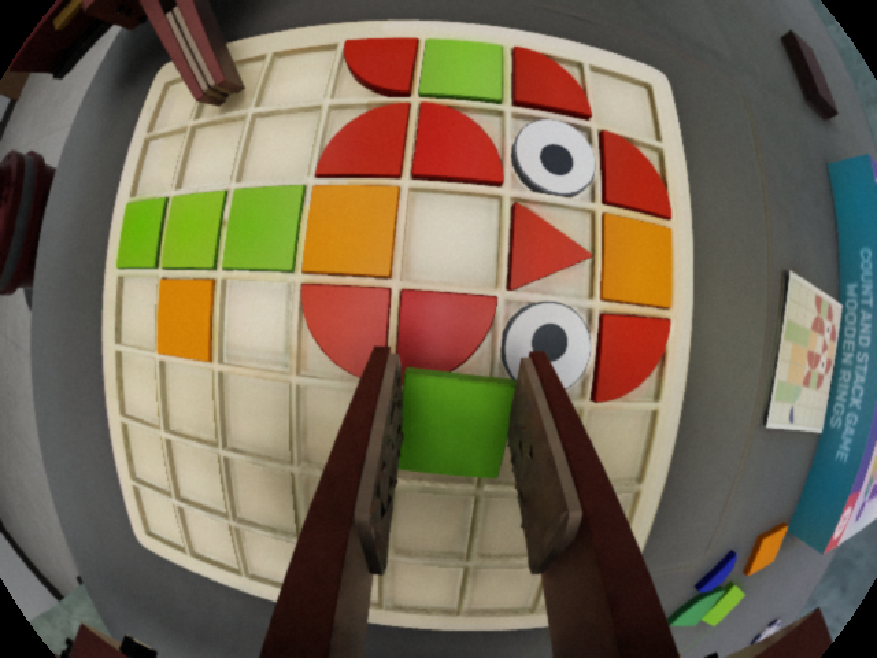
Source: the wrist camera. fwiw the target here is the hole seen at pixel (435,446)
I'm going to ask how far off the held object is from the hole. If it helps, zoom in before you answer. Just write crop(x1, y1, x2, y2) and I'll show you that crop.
crop(300, 280, 560, 540)
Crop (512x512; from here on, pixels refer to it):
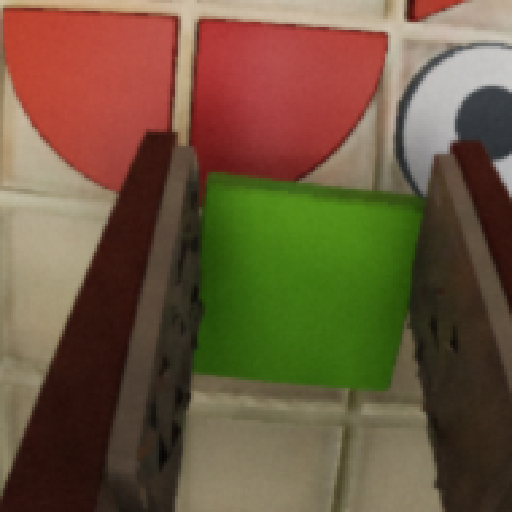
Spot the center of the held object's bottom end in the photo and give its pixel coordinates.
(302, 281)
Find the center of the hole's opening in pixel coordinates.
(266, 327)
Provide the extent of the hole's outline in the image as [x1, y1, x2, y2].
[170, 228, 367, 414]
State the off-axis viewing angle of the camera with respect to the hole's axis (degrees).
21°
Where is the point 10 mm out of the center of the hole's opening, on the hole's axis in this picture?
(264, 354)
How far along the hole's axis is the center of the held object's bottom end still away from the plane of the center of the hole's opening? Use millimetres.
10.4 mm
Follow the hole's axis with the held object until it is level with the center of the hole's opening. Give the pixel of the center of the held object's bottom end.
(299, 259)
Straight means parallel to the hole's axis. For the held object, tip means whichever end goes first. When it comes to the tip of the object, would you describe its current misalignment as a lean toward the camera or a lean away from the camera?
Toward
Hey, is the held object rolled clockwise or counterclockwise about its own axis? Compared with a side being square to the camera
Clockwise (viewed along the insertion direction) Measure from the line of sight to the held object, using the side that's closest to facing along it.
Clockwise
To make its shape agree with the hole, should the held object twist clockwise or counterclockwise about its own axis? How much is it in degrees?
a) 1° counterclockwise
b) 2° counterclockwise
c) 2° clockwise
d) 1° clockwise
b
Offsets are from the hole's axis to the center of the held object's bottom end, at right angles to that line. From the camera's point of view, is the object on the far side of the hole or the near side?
The near side
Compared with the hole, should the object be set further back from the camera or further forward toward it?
Further back
